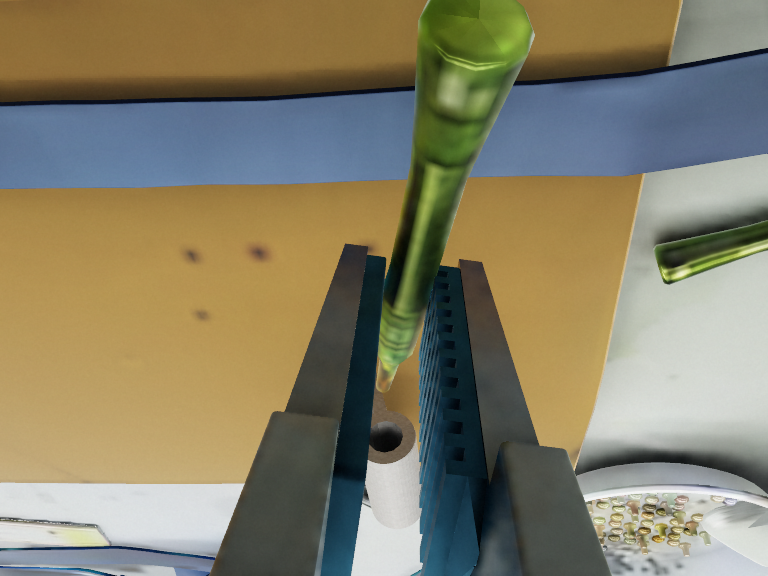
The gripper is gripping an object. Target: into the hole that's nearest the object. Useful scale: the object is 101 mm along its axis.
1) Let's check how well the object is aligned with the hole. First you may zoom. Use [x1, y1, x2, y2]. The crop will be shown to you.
[280, 280, 530, 530]
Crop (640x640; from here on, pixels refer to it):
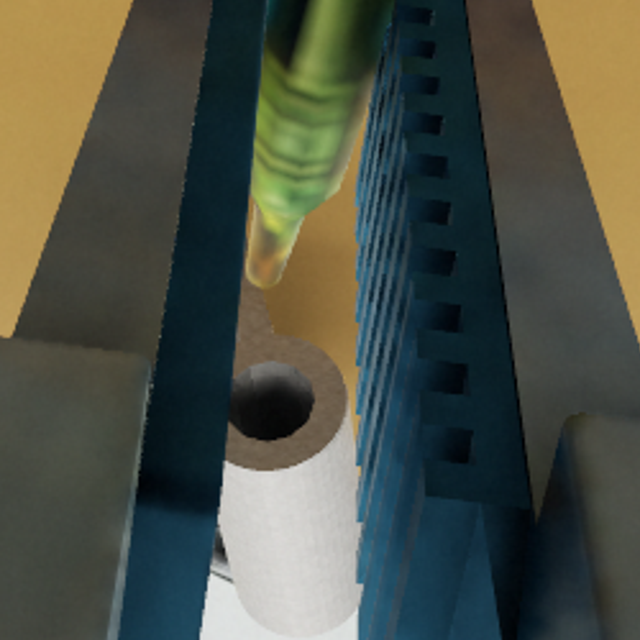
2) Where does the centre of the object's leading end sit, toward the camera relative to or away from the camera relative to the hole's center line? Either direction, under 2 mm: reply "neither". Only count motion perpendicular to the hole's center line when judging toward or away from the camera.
toward
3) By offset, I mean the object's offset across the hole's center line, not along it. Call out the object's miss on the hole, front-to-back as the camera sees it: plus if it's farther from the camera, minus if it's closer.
-5.1 mm
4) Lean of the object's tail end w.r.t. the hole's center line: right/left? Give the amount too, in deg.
8° right
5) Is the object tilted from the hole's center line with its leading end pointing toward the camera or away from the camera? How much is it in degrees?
17° away
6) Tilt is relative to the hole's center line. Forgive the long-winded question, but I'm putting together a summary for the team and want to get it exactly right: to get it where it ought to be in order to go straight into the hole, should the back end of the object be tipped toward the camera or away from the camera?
Away
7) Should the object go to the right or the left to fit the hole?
It should go to the left.
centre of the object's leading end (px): [264, 270]
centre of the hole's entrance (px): [269, 400]
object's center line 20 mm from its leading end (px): [286, 184]
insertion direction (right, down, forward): [0.10, 0.67, 0.73]
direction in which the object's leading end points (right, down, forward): [-0.08, 0.45, 0.89]
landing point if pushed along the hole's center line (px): [294, 443]
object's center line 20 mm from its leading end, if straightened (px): [238, 122]
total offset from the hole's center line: 5.4 mm
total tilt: 19°
